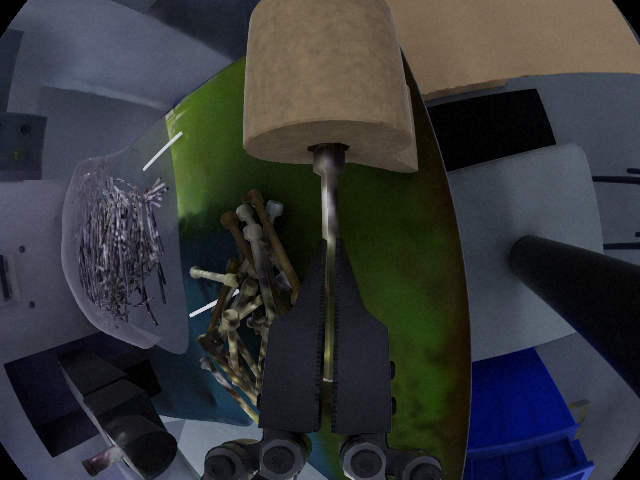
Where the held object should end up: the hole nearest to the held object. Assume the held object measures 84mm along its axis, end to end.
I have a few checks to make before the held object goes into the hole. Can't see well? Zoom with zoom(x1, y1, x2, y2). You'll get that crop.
zoom(240, 130, 390, 280)
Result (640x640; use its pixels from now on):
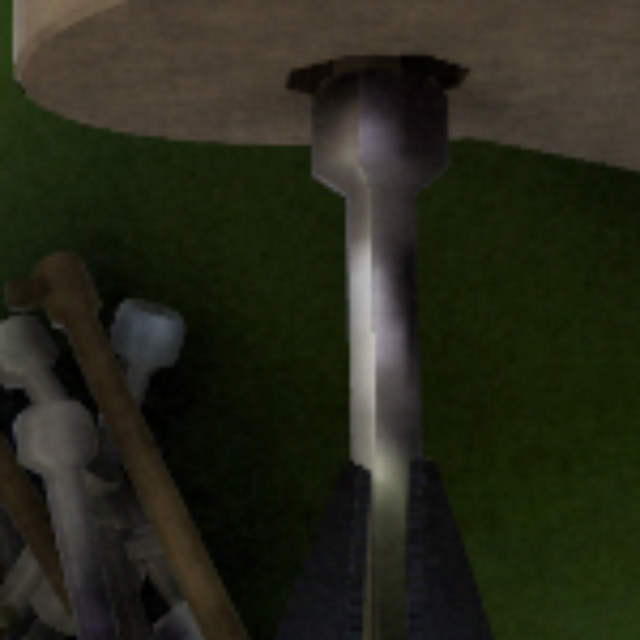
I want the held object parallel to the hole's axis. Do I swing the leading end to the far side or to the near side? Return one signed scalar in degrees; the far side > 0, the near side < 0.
-1
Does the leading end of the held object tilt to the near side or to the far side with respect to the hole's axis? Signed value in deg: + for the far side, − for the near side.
1
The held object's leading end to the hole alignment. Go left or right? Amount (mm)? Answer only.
0.0 mm
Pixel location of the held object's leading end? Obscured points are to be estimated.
(377, 84)
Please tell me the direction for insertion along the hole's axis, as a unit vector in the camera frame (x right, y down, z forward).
[-0.04, -0.99, -0.10]
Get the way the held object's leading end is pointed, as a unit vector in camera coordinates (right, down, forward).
[-0.02, -1.00, -0.09]
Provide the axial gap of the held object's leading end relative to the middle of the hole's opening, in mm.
0.4
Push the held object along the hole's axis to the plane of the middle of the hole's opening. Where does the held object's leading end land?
(377, 79)
